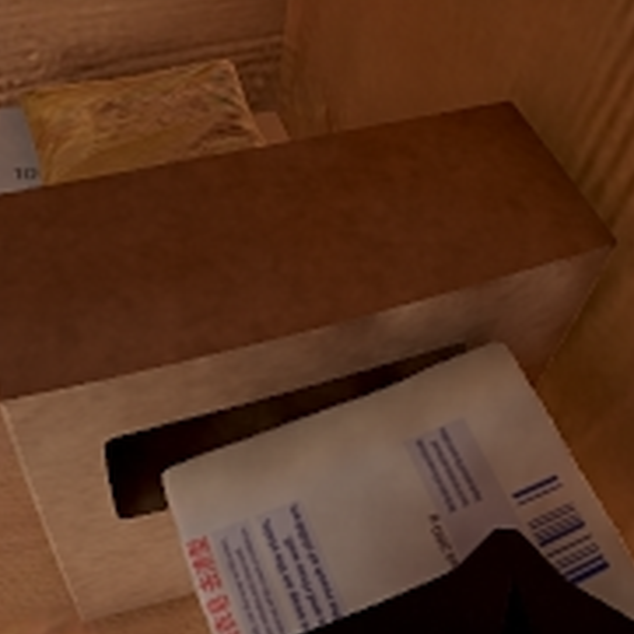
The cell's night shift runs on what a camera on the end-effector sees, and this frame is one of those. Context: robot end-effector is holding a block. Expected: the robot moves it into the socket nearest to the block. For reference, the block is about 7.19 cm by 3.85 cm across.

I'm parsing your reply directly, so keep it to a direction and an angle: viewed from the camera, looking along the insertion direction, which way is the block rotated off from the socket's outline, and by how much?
counterclockwise 13°
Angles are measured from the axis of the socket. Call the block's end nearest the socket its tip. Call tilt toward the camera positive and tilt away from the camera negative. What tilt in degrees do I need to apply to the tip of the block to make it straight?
+2°
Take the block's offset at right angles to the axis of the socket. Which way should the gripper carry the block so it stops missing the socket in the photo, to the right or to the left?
It should carry it to the left.
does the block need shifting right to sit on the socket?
no
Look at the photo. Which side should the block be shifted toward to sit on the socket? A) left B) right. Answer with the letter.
A
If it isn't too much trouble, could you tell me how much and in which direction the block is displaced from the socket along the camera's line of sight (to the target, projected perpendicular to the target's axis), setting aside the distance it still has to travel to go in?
4.5 mm away from the camera
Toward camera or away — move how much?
4.5 mm toward the camera.
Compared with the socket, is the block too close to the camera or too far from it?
Too far
